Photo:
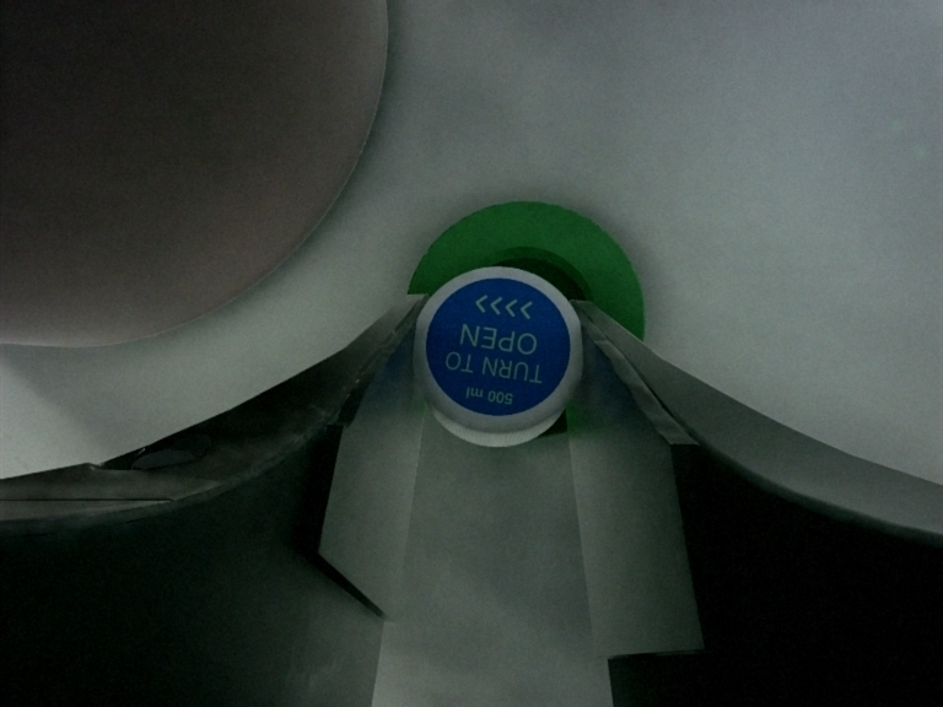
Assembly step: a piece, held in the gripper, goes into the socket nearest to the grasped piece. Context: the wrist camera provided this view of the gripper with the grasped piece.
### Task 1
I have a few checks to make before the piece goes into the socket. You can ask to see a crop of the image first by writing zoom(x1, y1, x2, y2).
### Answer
zoom(290, 120, 730, 560)
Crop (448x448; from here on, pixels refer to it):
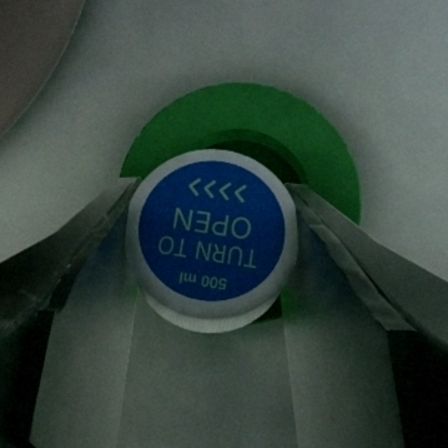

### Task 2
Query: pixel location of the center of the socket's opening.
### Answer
(236, 201)

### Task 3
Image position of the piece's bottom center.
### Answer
(210, 253)

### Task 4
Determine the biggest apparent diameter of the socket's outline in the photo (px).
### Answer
148

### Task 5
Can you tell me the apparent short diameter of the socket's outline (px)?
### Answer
145

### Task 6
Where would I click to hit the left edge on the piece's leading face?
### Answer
(131, 253)

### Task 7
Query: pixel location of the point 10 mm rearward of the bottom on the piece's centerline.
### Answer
(211, 239)

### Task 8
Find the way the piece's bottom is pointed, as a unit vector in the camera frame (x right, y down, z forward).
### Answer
[0.03, 0.28, 0.96]

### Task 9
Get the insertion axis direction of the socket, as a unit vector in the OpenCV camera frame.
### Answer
[0.09, 0.10, 0.99]

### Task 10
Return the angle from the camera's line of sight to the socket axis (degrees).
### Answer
9

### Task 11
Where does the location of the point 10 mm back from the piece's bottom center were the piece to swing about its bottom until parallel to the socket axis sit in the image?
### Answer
(207, 249)

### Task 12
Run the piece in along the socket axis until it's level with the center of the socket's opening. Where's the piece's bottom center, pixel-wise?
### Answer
(213, 258)

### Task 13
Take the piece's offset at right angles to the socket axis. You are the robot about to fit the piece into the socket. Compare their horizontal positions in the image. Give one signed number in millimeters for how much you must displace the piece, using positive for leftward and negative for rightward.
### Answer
-5.1 mm

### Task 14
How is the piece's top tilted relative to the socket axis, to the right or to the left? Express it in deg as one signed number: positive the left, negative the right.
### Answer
-4

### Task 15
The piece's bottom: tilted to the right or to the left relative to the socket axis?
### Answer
Left

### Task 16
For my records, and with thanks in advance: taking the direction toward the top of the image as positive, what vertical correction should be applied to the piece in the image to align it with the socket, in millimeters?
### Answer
+12.4 mm

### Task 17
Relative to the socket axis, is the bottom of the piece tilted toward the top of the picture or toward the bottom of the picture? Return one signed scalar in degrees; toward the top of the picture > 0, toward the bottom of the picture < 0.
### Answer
-11

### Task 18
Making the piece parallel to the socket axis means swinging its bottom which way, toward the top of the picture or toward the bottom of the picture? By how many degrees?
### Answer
11° up
